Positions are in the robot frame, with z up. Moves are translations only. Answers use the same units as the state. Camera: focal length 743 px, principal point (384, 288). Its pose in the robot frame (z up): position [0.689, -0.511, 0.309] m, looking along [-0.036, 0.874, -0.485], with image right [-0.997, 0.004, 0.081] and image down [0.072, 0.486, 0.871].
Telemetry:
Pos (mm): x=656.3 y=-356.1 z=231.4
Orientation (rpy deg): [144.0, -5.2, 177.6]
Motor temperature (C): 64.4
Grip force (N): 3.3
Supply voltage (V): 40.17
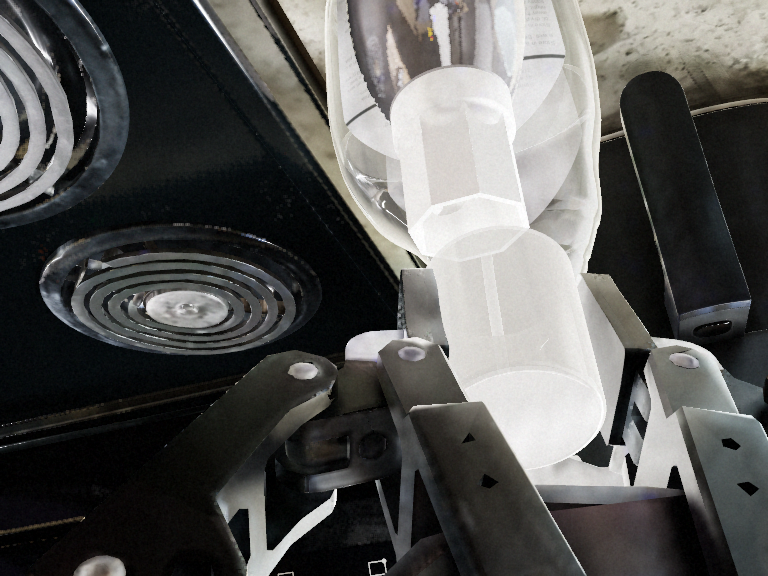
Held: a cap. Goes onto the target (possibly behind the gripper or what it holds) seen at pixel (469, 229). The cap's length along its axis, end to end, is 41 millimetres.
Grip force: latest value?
3.3 N
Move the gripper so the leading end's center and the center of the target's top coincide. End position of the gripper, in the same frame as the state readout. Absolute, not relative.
x=660.8 y=-357.4 z=215.8
